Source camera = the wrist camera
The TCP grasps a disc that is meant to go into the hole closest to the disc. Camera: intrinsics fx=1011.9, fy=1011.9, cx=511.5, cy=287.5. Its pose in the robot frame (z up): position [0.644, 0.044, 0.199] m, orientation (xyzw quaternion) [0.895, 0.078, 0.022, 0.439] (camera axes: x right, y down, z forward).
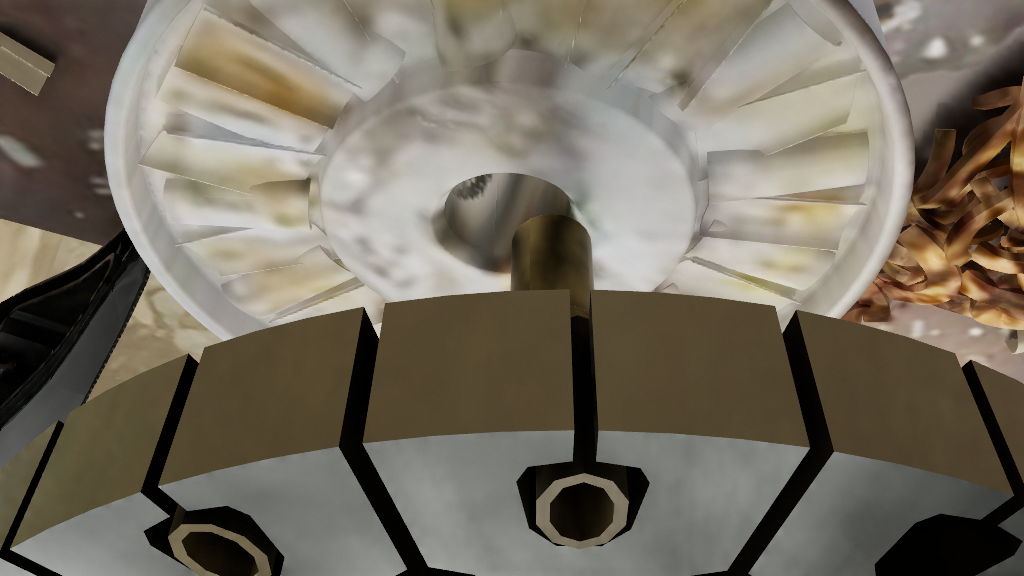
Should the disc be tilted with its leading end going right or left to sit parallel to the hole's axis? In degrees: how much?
right, 1°

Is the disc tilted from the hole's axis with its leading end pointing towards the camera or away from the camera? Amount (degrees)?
away, 9°

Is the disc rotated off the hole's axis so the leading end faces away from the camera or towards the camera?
away

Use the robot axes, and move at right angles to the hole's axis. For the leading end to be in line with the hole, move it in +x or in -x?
-x

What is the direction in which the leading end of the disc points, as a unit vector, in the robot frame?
[0.02, -0.16, -0.99]

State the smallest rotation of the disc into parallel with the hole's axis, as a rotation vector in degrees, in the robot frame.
[9, 1, 0]

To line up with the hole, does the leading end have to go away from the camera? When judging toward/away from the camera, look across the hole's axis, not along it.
yes

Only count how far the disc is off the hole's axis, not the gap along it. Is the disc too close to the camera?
Yes.

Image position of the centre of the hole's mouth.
(507, 226)

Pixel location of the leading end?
(551, 244)

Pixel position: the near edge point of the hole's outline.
(507, 174)

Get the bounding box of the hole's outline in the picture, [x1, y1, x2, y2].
[434, 174, 580, 272]

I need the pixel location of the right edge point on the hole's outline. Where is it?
(581, 228)

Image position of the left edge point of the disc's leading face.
(511, 243)

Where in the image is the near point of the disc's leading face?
(552, 212)

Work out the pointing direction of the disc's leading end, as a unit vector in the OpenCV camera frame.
[0.02, -0.68, 0.73]

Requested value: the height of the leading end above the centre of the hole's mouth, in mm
7 mm

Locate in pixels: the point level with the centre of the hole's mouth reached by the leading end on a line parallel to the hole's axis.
(551, 214)

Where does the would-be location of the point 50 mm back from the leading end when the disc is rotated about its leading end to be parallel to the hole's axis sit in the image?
(549, 526)
